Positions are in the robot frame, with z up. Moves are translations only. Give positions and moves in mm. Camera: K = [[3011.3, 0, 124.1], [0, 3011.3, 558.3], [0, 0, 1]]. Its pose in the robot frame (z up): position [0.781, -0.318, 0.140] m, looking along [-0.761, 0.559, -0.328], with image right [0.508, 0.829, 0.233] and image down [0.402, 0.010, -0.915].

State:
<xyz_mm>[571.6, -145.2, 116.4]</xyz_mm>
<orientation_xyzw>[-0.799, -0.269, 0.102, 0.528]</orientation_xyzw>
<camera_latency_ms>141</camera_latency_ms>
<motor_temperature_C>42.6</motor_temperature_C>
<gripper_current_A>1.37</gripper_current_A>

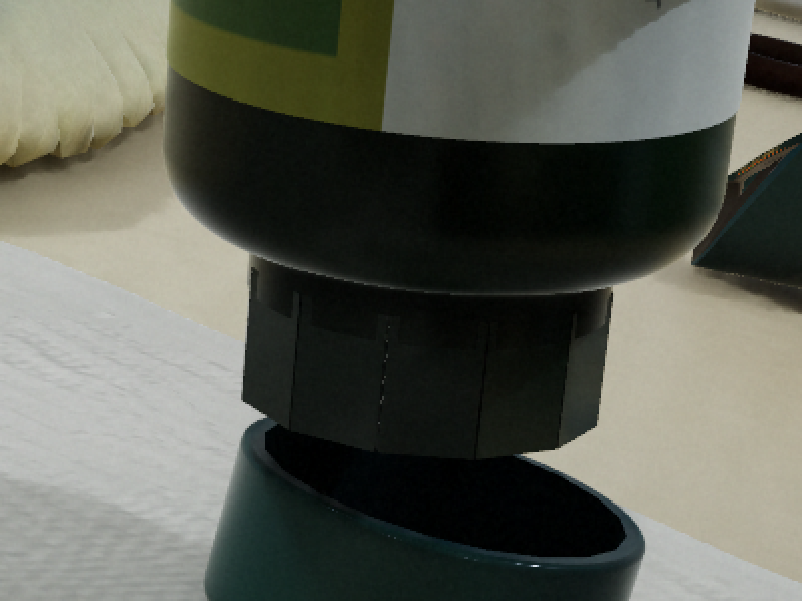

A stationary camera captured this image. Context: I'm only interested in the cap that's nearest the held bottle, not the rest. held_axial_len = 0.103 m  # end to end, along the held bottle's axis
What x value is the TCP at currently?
571.6

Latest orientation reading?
[-0.799, -0.269, 0.102, 0.528]
